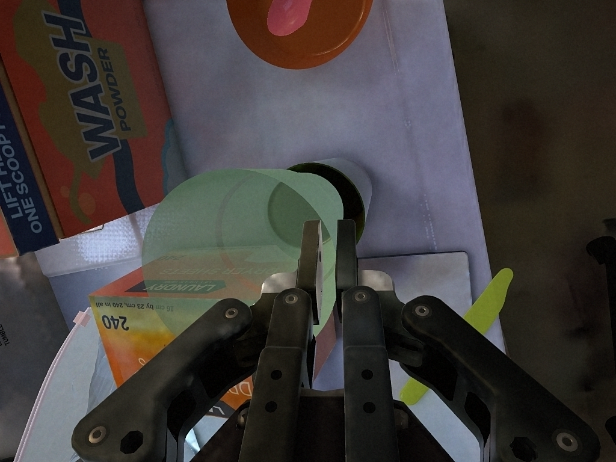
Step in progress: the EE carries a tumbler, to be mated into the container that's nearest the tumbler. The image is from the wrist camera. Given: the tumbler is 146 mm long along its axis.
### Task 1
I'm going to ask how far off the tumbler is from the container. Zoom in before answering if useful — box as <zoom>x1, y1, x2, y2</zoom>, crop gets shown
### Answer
<zoom>90, 80, 410, 400</zoom>
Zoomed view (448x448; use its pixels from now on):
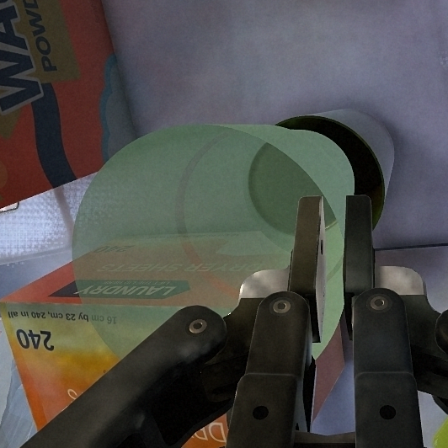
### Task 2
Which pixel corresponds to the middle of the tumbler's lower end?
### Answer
(301,183)
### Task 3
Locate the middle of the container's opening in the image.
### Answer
(311,189)
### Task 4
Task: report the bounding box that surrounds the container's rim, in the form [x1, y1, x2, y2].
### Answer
[244, 118, 382, 255]
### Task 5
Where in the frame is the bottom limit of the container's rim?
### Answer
(311,256)
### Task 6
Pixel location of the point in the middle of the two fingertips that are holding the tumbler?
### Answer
(335,221)
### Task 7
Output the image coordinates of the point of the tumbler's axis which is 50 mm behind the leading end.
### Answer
(279,202)
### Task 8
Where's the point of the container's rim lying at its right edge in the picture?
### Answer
(383,194)
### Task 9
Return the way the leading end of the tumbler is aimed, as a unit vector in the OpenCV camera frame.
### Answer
[0.18, -0.20, 0.96]
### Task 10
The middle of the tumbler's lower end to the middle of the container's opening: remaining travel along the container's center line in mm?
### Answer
18.7 mm
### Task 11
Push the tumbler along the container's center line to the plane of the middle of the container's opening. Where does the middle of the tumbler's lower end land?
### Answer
(311,175)
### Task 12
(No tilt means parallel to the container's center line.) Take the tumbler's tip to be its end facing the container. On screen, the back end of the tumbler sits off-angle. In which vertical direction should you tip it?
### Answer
Down
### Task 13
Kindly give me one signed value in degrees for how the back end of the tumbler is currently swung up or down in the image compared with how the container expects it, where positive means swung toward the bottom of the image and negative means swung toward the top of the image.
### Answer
-4°
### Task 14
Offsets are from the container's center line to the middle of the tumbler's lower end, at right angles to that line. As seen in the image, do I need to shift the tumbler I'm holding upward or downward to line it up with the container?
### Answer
downward
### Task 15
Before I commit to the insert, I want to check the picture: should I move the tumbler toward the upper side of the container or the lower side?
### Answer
Move it toward the lower side in the picture.
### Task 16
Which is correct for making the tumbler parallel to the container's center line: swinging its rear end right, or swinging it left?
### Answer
Left
